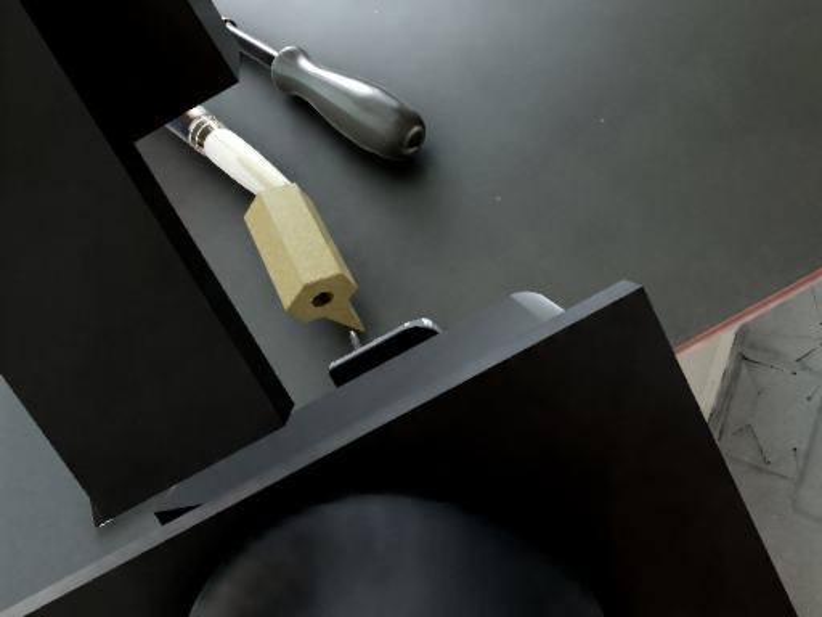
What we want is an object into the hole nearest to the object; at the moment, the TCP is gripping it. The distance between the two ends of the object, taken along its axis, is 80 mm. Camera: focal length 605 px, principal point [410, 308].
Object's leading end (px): [351, 331]
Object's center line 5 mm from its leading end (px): [356, 343]
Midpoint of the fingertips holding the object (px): [390, 410]
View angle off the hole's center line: 58°
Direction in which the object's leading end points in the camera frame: [-0.40, -0.74, 0.54]
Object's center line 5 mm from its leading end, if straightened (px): [357, 343]
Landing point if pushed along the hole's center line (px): [327, 283]
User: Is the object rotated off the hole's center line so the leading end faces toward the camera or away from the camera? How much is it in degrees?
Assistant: Away, 5°
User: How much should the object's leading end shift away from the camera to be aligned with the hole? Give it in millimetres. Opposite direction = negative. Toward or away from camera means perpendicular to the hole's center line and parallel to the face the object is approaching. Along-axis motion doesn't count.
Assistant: +7.8
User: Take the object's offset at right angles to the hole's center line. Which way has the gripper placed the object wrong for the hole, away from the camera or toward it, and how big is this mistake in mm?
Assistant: Toward the camera, 7.8 mm.
